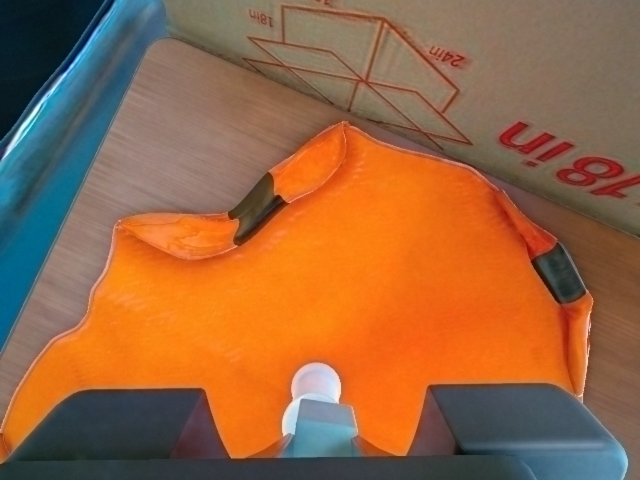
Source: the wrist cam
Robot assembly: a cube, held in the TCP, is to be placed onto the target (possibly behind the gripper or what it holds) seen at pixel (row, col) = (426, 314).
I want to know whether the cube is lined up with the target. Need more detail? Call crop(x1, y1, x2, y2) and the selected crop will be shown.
crop(240, 330, 390, 480)
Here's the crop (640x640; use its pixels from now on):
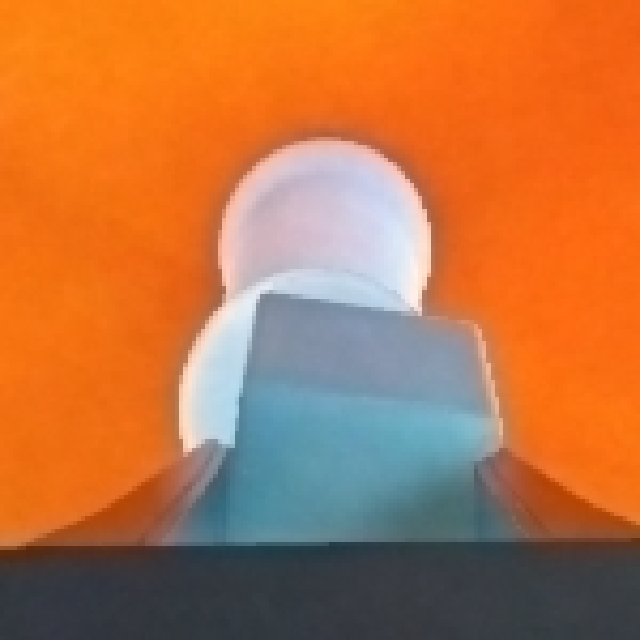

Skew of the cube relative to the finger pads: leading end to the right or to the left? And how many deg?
0°

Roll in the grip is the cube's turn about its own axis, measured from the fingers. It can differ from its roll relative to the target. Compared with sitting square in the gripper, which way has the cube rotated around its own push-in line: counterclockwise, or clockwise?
It has rotated clockwise, by 9 degrees.

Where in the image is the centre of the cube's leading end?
(353, 416)

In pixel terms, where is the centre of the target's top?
(316, 413)

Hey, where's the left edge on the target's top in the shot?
(177, 410)

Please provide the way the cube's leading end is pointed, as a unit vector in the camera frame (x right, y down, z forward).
[0.00, 0.09, 1.00]

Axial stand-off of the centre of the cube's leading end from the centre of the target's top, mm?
1 mm

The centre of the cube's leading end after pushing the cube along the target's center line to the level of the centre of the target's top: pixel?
(353, 414)
